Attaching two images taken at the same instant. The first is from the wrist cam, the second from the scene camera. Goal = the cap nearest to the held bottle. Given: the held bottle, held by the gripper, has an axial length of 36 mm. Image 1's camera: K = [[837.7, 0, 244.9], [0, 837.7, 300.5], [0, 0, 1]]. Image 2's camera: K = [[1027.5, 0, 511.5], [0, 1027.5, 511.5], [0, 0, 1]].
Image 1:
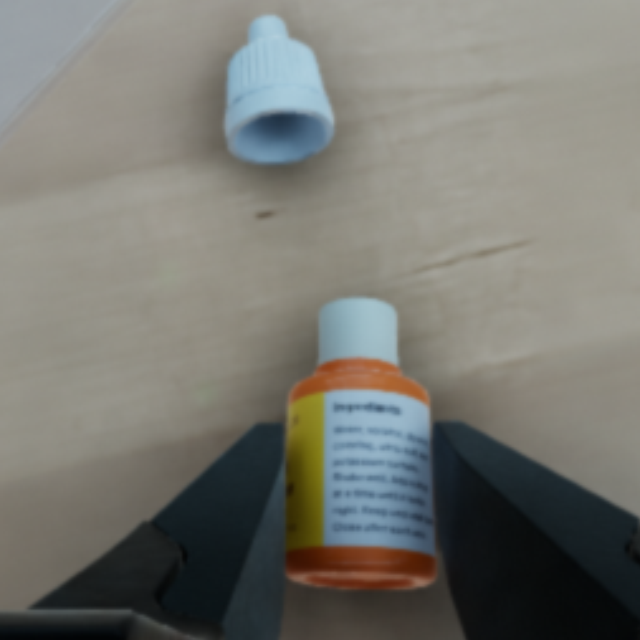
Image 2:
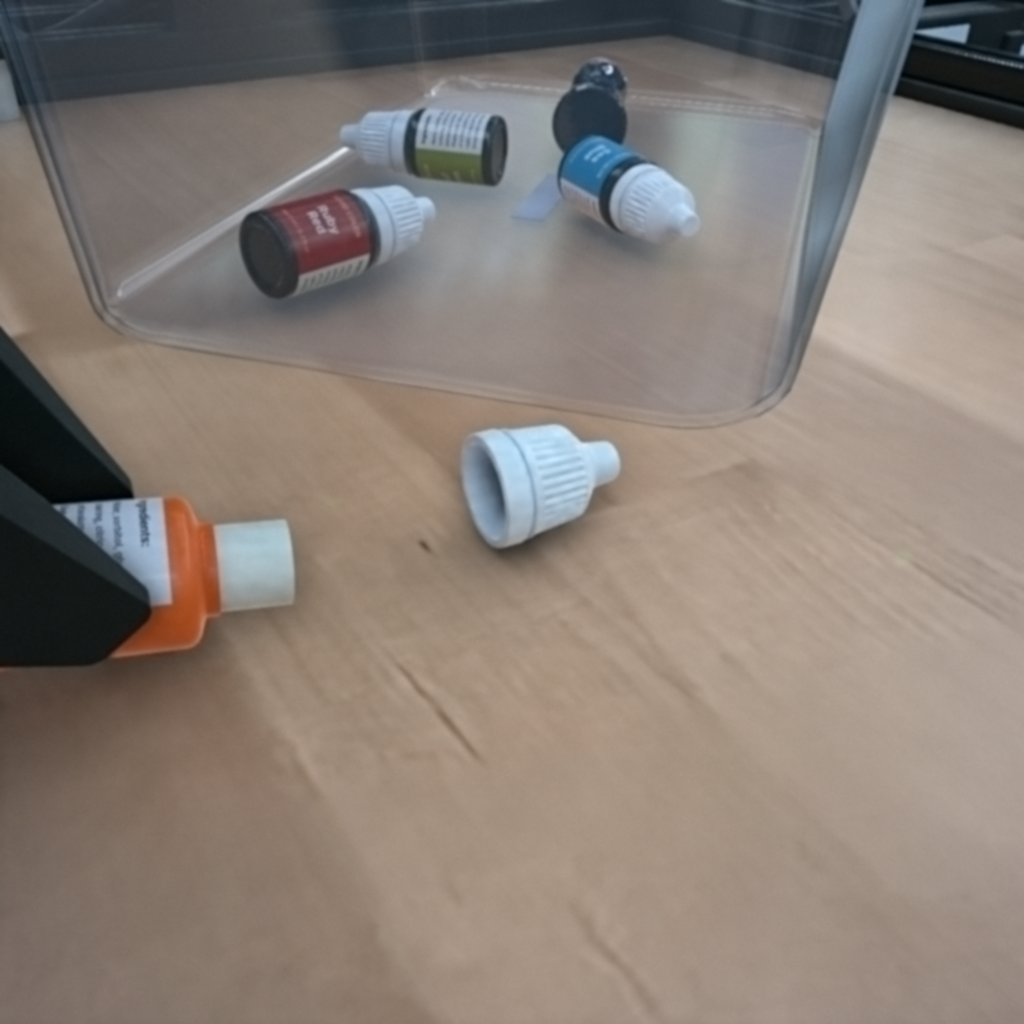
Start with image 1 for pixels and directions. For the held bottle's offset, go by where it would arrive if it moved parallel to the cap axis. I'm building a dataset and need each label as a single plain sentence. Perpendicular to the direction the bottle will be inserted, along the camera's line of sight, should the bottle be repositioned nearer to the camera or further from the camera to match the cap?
It should be repositioned further from the camera.

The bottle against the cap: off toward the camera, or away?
toward the camera

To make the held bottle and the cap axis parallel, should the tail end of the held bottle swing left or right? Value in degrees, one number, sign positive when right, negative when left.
7.3

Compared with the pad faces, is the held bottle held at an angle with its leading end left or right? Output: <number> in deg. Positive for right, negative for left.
2.6

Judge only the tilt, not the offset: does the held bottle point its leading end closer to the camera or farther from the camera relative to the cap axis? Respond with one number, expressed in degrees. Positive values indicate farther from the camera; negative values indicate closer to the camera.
6.0
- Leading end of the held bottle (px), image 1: [357, 314]
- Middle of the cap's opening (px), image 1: [280, 138]
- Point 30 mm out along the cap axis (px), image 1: [302, 318]
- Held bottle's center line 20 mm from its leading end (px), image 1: [358, 453]
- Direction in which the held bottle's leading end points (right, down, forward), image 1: [0.05, -0.90, 0.43]
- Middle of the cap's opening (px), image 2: [484, 491]
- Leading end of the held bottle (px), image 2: [288, 561]
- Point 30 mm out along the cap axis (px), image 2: [282, 542]
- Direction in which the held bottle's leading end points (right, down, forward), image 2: [0.94, -0.08, 0.32]
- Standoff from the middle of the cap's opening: 31 mm
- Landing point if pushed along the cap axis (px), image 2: [507, 505]
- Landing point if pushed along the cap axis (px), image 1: [329, 124]
